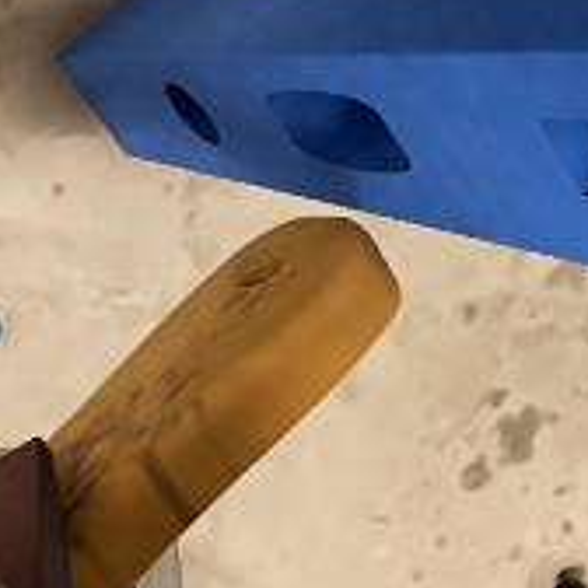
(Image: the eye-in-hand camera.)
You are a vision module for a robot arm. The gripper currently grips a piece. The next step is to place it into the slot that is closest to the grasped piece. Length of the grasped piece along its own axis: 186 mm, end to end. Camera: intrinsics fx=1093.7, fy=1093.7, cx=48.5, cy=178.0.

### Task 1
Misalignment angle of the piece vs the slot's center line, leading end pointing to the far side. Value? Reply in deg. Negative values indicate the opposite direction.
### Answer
15.8
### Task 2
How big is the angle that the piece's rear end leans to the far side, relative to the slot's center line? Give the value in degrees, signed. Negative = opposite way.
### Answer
-15.8
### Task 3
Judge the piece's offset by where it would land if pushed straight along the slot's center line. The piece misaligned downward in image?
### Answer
Yes
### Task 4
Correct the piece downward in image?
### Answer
No
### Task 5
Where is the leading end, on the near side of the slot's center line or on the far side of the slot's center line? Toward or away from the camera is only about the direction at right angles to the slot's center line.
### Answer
far side
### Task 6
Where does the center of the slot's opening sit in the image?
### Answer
(332, 130)
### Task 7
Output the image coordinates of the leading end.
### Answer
(344, 247)
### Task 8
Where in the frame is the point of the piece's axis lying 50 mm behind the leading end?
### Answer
(154, 440)
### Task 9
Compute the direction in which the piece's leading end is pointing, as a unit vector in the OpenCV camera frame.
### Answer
[0.70, -0.58, 0.42]
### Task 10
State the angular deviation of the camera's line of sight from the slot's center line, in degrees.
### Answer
68.8°
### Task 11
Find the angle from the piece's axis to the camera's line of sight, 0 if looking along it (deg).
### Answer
56.7°
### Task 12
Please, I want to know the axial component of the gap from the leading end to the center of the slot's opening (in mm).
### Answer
11 mm
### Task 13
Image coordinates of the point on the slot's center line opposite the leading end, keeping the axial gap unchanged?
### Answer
(286, 171)
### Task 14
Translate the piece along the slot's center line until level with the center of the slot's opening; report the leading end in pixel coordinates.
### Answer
(388, 207)
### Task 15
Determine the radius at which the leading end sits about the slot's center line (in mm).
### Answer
17 mm
